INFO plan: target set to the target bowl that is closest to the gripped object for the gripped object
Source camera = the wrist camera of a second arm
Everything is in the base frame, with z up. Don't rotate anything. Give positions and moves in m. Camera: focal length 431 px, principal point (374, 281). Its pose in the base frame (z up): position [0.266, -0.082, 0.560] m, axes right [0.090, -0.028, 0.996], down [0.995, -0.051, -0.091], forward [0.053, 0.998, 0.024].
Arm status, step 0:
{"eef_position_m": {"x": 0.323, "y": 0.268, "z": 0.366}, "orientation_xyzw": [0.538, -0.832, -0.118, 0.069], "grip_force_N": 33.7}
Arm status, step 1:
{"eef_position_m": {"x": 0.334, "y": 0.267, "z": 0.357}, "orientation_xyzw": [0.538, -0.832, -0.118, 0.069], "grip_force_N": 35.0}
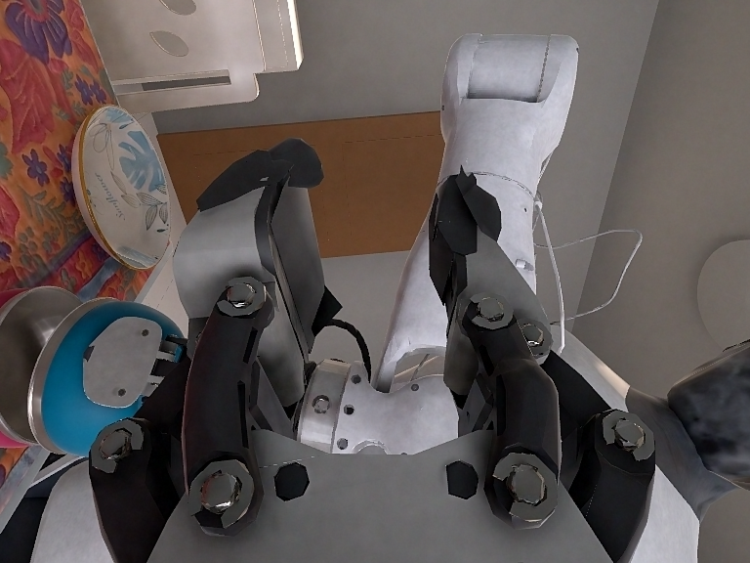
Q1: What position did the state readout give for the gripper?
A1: {"x": 0.334, "y": 0.267, "z": 0.357}

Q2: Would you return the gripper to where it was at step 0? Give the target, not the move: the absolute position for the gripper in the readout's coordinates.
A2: {"x": 0.323, "y": 0.268, "z": 0.366}

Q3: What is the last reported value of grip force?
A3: 35.0 N

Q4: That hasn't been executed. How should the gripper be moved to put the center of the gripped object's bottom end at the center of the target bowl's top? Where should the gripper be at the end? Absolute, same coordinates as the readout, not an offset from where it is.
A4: {"x": 0.323, "y": 0.263, "z": 0.332}
